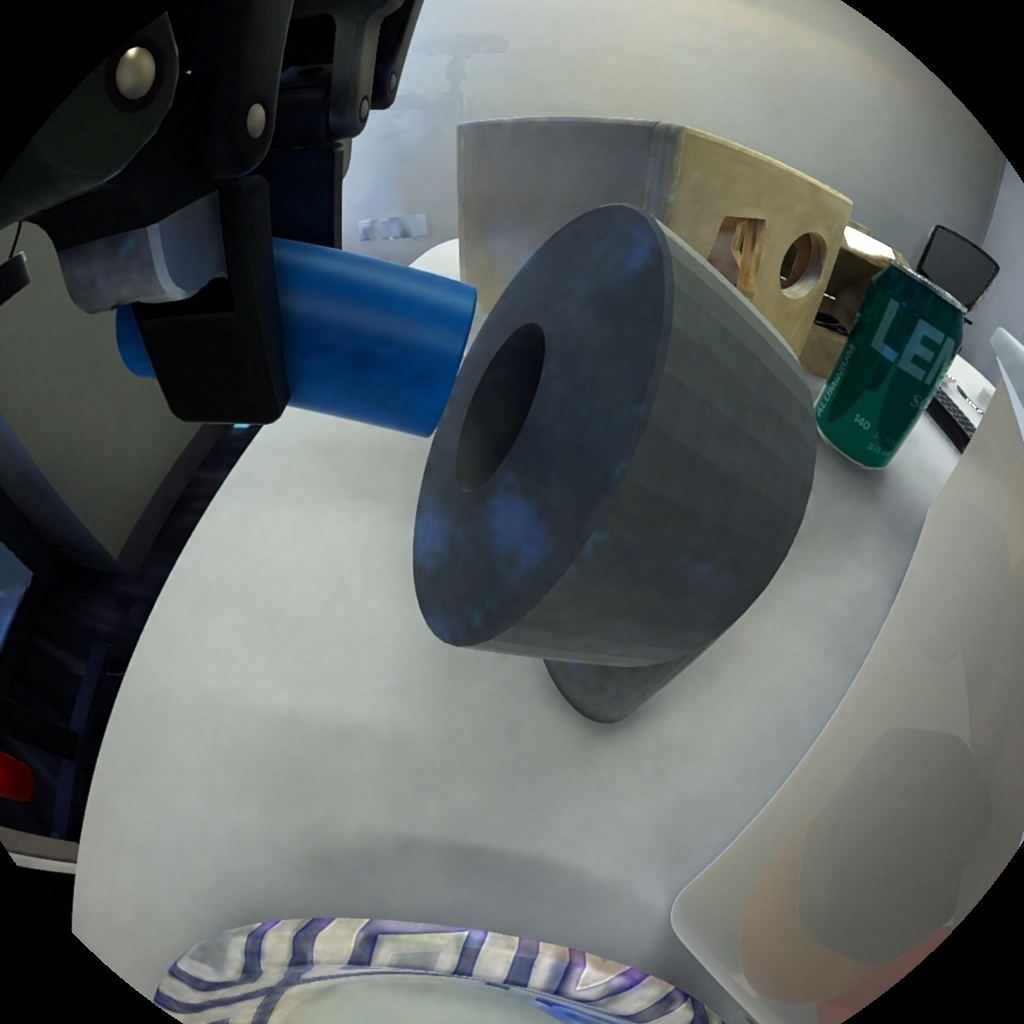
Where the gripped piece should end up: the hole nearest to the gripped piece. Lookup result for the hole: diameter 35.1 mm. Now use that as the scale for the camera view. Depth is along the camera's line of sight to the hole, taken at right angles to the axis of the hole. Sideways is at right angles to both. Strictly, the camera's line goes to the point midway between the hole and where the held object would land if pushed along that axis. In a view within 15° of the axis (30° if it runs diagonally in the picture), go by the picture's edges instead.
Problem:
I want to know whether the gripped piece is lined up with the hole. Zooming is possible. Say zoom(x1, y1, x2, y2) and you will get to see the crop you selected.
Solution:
zoom(190, 120, 680, 610)
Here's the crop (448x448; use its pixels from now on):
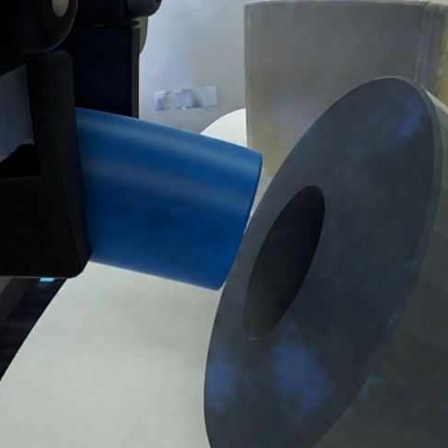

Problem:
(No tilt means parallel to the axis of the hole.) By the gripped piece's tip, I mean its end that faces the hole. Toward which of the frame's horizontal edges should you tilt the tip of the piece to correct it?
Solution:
Toward the bottom edge

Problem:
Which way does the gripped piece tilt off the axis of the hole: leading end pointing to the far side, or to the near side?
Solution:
near side

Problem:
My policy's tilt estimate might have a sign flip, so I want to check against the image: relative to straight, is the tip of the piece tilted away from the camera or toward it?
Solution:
The tip is tilted toward the camera.

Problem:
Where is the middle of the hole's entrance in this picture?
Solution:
[278, 260]

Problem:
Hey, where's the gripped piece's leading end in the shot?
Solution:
[237, 221]

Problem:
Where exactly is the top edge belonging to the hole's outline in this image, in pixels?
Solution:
[311, 185]

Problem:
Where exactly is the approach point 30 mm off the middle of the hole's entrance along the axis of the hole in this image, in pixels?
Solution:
[142, 207]

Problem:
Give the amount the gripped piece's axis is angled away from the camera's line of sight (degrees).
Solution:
83°

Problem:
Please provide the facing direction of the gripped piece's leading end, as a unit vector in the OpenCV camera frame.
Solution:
[0.92, 0.20, 0.34]

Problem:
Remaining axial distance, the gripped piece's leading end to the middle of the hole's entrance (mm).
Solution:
11.3 mm

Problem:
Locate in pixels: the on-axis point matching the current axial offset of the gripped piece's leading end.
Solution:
[229, 240]

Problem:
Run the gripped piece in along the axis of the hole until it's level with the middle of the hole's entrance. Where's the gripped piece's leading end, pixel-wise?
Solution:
[287, 242]

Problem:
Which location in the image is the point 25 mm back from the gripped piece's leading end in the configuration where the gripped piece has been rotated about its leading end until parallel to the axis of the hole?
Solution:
[120, 177]
